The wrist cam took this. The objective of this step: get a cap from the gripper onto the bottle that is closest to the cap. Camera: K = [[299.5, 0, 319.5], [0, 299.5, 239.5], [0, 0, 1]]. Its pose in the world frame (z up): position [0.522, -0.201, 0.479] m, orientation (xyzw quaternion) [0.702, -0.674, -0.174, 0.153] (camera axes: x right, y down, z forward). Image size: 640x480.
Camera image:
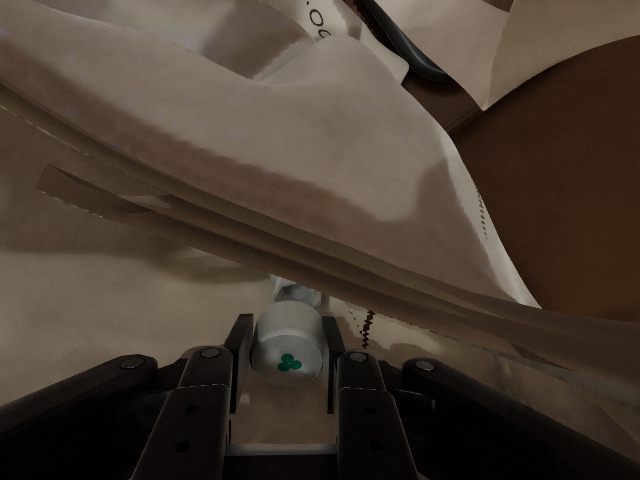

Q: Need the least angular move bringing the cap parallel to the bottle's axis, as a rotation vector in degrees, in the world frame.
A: [-4, -2, 0]
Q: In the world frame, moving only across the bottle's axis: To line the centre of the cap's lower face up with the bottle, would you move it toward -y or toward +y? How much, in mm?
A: 1 mm -y
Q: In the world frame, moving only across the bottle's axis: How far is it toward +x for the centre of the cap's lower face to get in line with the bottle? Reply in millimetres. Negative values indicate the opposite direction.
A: 0
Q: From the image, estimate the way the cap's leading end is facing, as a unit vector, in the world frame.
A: [-0.03, 0.07, -1.00]
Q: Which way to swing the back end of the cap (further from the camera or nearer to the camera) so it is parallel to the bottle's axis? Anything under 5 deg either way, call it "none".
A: none
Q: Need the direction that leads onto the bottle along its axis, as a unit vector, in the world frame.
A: [0.00, 0.00, -1.00]
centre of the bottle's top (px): (296, 301)
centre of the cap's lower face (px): (290, 328)
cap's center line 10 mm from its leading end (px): (288, 344)
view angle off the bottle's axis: 39 deg
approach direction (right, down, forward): [0.04, -0.45, 0.89]
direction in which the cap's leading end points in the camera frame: [-0.03, -0.42, 0.90]
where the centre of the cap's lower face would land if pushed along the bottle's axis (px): (294, 300)
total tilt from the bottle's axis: 4 deg
